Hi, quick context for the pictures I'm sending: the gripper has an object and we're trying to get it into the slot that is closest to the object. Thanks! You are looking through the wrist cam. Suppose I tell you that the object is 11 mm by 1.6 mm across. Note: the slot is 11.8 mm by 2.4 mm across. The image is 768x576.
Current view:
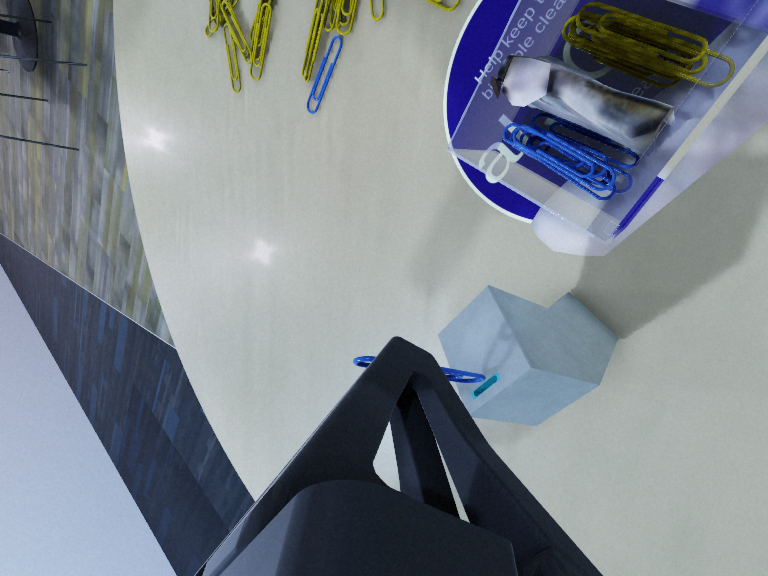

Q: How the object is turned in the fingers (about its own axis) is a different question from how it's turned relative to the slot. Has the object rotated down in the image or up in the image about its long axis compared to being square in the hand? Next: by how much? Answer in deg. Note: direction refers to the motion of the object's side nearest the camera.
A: Down, 27°

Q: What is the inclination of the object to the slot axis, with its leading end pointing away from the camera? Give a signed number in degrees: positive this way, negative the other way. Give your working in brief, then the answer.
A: If it were straight, the object would be seen about 43° from end-on
It's seen about 43° from end-on
Its rear end leans 43 - 43 = 0°
So: 0

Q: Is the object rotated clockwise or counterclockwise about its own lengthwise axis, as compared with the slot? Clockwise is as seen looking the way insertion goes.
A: Clockwise

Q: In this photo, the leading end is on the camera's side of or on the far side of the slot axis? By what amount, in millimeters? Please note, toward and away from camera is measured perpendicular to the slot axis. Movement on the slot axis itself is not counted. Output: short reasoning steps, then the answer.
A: Leading end at (480, 380), slot at (485, 386)
Gap along the axis ≈ 2.0 mm
Pushed straight in, it lands at (484, 380)
Its miss has a component of 1.7 px away from the camera
Scale that way ≈ 2.19 px/mm
Offset = 1.7 / 2.19 = 0.8 mm
So: Far side, 0.8 mm

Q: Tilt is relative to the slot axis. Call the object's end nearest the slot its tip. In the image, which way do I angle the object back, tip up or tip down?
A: Tip down

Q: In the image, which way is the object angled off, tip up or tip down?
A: Tip up

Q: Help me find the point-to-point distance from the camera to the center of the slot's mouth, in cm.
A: 14.7 cm

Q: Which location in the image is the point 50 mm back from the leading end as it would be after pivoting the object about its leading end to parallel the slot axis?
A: (358, 354)
